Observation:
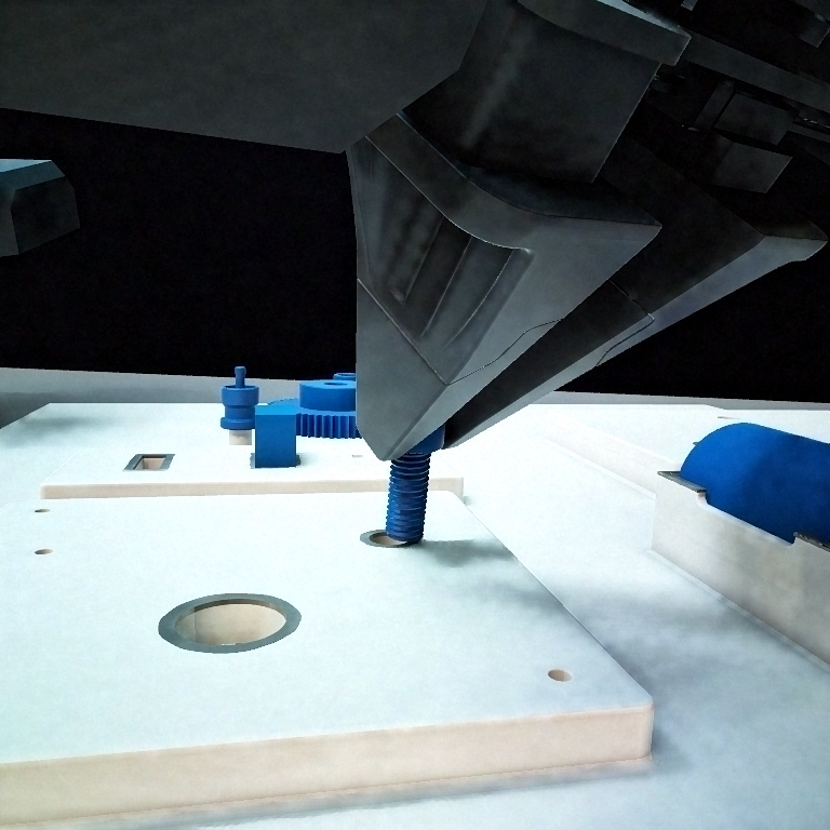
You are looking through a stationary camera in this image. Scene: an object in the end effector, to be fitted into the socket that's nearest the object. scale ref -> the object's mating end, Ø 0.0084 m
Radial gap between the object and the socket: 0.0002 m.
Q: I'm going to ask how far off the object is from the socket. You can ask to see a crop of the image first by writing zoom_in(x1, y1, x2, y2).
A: zoom_in(330, 410, 480, 560)
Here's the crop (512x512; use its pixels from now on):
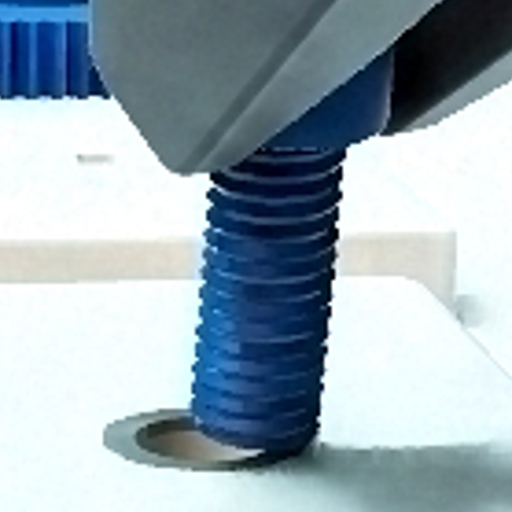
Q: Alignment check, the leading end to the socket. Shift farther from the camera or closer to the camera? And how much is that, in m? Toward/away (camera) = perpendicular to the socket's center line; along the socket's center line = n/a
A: 0.002 m farther
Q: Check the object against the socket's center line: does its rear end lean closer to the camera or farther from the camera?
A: closer
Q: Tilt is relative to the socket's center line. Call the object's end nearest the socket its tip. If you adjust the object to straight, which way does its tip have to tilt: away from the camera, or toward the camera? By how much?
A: Toward the camera, 7 degrees
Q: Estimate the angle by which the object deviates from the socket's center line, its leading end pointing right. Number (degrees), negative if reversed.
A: -2
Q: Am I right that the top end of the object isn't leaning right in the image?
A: No
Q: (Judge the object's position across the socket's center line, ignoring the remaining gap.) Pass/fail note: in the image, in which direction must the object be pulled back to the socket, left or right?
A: Left
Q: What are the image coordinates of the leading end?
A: x=254, y=423
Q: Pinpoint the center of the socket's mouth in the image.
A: x=203, y=438
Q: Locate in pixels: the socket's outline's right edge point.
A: x=273, y=440
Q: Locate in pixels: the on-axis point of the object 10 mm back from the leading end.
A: x=264, y=273
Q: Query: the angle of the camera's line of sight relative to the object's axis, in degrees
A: 65
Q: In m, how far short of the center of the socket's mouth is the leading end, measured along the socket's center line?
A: 0.002 m
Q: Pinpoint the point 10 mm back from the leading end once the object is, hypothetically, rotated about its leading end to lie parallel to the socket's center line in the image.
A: x=258, y=267
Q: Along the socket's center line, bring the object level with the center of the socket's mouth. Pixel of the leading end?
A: x=253, y=451
